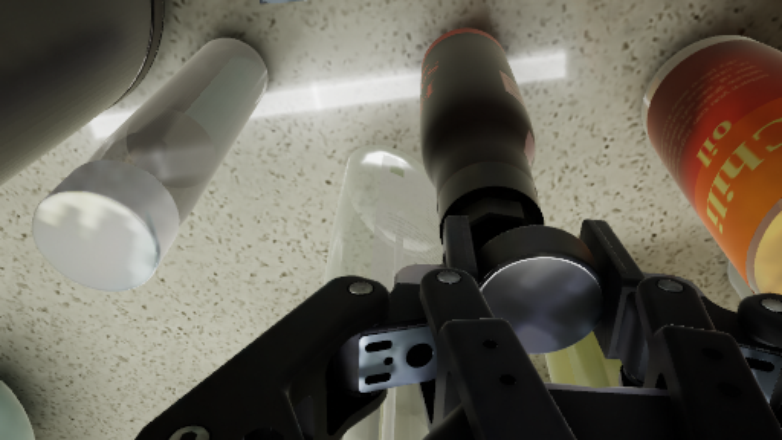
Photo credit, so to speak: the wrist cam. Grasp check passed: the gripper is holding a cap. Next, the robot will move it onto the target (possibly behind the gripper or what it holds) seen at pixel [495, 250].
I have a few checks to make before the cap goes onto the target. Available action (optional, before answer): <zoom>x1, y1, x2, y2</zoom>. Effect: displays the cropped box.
<zoom>380, 70, 670, 360</zoom>
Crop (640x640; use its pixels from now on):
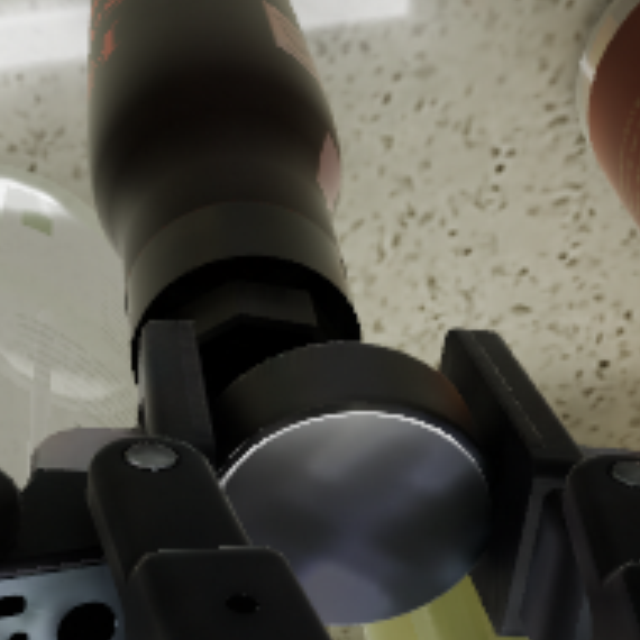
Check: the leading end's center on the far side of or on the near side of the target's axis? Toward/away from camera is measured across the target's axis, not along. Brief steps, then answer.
Leading end at (332,454), target at (252,396)
Gap along the axis ≈ 21.5 mm
Pushed straight on, it lands at (306,351)
Its miss has a component of 33.7 px to the near side
Scale that way ≈ 6.08 px/mm
Offset = 33.7 / 6.08 = 5.5 mm
Final answer: near side
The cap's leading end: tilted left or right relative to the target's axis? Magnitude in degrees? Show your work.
Leading end at (332,454)
10 mm back along its center line: (345,508)
If it were straight, that would be at (345,510)
The difference has a component of 0.3 px left
At about 9.19 px/mm, that's 0.3 / 9.19 = 0.0 mm
Its rear end leans asin(0.0 / 10) = 0° that way
Final answer: 0°
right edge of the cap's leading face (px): (473,428)
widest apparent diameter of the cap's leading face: 281 px
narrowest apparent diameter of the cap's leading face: 218 px
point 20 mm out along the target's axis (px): (269,493)
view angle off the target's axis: 37°
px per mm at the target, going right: 7.5
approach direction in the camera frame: [0.05, -0.55, 0.84]
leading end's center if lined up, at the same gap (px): (271,501)
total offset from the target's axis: 9.8 mm
